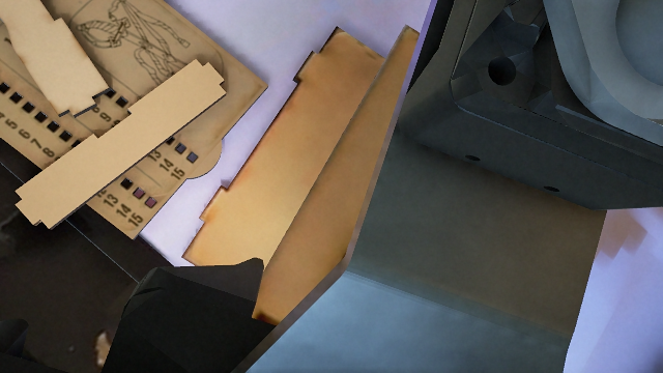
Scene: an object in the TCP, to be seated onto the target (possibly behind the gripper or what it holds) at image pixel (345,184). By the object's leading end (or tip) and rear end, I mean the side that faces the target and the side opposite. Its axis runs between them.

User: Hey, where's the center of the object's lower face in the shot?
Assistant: (355, 177)

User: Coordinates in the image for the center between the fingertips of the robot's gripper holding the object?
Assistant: (294, 290)

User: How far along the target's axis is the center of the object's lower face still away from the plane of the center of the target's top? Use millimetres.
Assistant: 34.3 mm

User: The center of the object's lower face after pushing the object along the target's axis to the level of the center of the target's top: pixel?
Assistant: (334, 194)

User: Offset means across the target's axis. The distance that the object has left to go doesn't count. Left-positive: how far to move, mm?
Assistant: -4.7 mm

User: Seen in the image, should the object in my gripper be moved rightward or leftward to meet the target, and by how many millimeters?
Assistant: Rightward, 4.7 mm

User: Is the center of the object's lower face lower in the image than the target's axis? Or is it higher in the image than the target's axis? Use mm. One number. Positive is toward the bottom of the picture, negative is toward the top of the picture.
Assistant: 4.6

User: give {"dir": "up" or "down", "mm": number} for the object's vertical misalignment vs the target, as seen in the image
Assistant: {"dir": "down", "mm": 4.6}

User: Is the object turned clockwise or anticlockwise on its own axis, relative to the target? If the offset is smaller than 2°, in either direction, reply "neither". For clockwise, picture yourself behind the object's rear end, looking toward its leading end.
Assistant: neither

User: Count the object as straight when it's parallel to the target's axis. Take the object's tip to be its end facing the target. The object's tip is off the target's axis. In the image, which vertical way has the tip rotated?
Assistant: Down

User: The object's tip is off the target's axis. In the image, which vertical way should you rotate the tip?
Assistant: Up

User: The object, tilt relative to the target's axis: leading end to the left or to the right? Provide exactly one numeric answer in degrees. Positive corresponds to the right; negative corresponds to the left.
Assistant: -1
